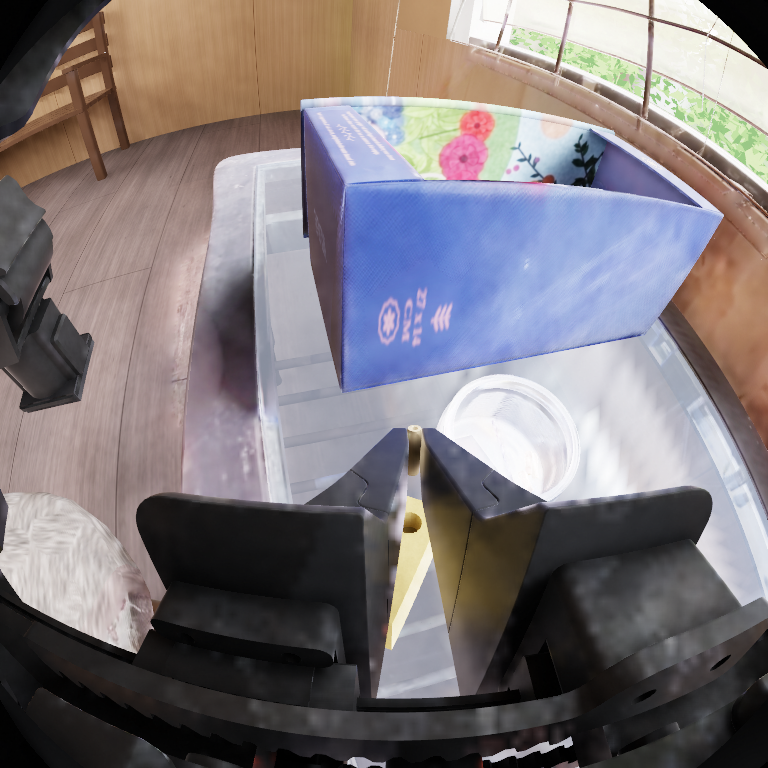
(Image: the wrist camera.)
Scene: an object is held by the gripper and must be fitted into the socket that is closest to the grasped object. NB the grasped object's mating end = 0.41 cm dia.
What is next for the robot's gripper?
Tilt the object's rear end 11.6 degrees closer to the camera, pivoting on its leading end. Then slide it straight in.
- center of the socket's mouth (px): (408, 522)
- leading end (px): (412, 472)
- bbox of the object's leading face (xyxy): [405, 468, 419, 476]
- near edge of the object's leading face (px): (412, 476)
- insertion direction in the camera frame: [0.01, 0.82, 0.57]
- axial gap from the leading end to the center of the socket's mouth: 25.9 mm
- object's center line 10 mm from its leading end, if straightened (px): (413, 449)
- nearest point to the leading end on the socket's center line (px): (411, 474)
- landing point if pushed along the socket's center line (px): (409, 521)
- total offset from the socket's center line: 0.6 mm
